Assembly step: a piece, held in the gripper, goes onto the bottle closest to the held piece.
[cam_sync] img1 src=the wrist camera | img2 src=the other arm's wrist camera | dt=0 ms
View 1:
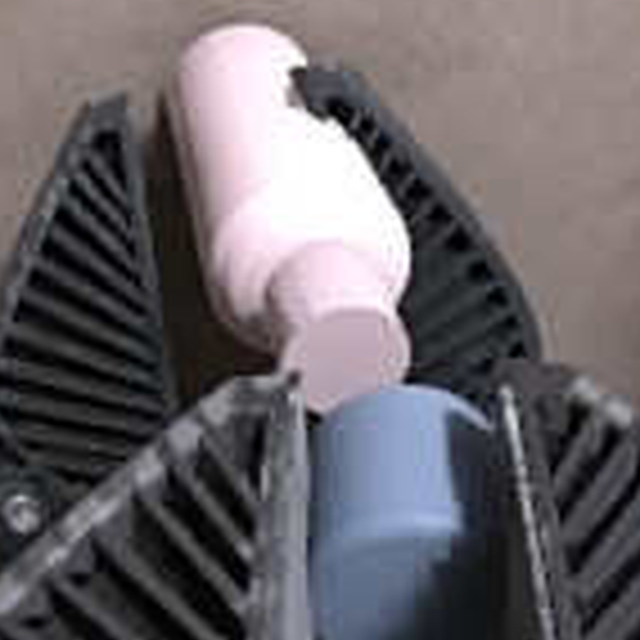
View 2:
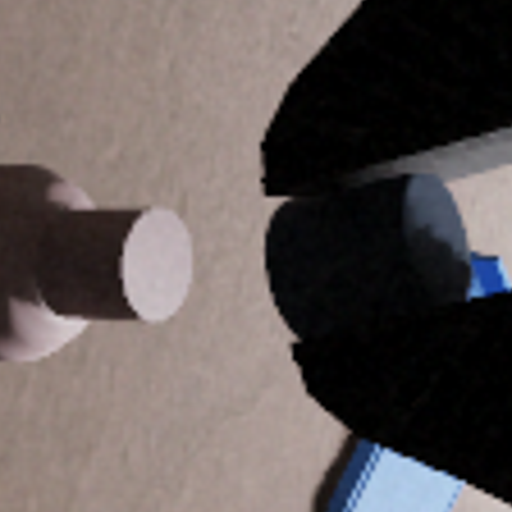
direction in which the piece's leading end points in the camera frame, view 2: [-0.89, 0.26, 0.37]
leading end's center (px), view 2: (304, 273)
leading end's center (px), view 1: (402, 461)
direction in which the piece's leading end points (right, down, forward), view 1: [-0.04, -0.66, 0.75]
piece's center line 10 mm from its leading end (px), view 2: (392, 251)
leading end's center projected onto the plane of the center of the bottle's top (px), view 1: (354, 344)
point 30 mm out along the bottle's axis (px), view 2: (419, 268)
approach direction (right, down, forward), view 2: [-0.90, 0.04, 0.43]
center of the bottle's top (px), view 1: (346, 362)
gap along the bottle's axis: 16.2 mm
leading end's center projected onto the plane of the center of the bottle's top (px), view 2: (170, 271)
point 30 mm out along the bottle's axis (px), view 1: (444, 613)
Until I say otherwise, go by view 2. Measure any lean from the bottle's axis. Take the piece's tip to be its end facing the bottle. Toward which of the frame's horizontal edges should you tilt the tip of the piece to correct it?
Toward the top edge
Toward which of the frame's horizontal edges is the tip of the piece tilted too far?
Toward the bottom edge
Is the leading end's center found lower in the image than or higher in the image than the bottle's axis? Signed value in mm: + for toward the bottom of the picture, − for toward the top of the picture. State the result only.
0.7
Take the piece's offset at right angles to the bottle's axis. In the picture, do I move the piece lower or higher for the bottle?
Move it higher in the picture.
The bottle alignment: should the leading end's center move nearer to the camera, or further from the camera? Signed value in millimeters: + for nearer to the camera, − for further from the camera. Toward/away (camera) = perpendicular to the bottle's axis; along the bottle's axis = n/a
1.9
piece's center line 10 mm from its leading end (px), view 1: (407, 554)
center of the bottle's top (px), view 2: (158, 264)
